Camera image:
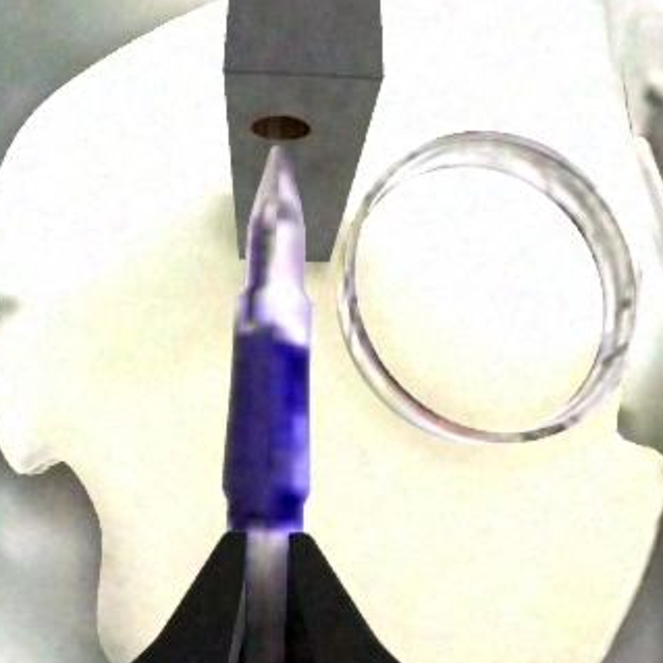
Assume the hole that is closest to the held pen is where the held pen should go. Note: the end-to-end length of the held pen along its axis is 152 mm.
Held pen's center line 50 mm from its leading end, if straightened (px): (269, 458)
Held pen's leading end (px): (279, 148)
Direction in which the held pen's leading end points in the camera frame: [0.03, -0.97, 0.25]
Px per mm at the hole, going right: 5.8
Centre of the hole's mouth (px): (280, 129)
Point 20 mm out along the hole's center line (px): (277, 239)
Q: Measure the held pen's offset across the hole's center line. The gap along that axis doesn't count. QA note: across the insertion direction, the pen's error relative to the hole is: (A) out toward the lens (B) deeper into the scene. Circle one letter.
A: A
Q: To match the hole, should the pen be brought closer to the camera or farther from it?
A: Farther
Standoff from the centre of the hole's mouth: 5.3 mm
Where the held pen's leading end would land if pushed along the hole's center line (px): (280, 120)
